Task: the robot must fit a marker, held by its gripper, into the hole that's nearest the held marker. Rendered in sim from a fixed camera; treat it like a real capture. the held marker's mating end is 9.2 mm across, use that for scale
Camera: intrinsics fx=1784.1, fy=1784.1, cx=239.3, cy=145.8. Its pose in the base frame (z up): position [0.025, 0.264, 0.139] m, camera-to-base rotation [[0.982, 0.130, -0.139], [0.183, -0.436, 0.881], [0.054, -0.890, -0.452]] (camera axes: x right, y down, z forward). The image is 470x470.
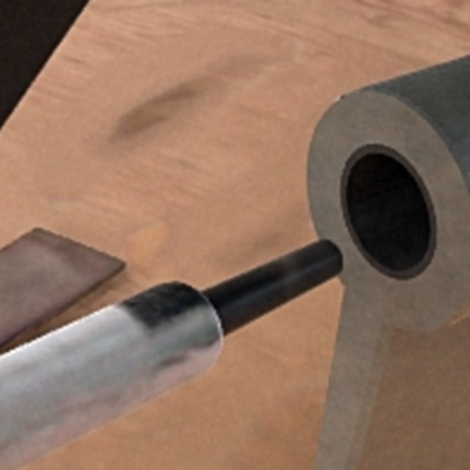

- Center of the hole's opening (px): (387, 212)
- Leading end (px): (332, 255)
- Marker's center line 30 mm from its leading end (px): (95, 370)
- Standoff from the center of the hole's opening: 6.8 mm
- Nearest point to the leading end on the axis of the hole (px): (335, 230)
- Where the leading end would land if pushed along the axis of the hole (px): (383, 236)
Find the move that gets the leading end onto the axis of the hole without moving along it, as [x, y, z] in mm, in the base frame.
[0.1, -0.1, 2.8]
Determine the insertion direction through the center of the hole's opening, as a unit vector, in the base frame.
[0.65, 0.76, 0.00]
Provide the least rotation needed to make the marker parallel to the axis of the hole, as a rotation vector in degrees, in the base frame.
[-1, 1, -5]
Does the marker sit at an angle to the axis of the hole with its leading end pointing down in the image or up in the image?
Up
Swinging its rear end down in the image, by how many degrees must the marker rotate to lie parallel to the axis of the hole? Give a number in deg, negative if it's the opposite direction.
-4
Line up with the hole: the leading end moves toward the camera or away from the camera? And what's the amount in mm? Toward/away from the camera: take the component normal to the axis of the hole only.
Toward, 1.8 mm
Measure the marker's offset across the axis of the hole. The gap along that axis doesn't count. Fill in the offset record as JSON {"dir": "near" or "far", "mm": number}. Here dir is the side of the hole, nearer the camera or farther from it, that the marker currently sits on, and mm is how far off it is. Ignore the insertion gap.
{"dir": "far", "mm": 1.8}
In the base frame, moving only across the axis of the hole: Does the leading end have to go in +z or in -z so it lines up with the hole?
+z
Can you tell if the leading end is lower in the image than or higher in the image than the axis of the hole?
Lower
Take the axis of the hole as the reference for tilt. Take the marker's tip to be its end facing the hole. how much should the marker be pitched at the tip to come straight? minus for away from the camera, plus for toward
+3°
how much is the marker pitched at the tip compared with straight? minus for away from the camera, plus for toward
-3°
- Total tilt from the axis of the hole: 5°
